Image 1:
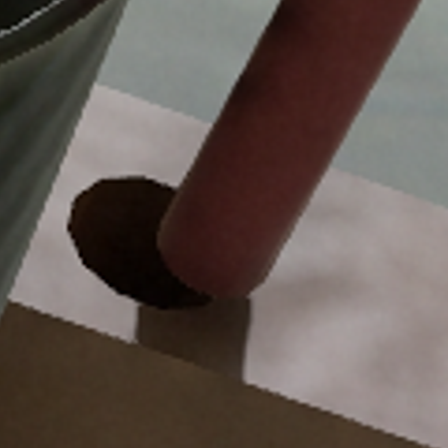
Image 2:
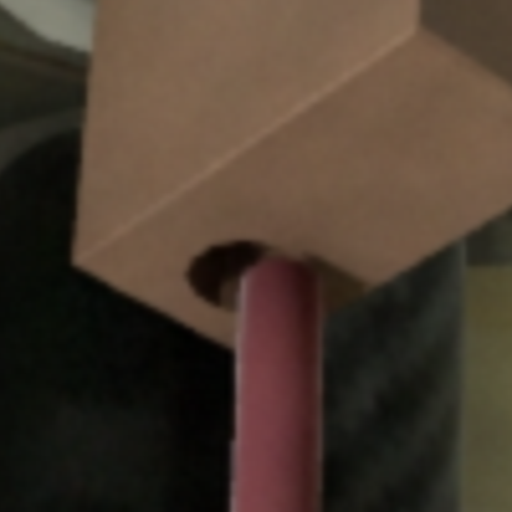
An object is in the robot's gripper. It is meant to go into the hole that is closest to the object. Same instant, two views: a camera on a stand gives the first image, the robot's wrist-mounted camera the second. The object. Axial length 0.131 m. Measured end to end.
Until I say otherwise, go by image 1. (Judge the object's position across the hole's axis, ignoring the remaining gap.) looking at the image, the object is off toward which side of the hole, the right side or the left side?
the right side

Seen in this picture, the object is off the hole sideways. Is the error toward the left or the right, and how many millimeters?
Toward the right, 4.3 mm
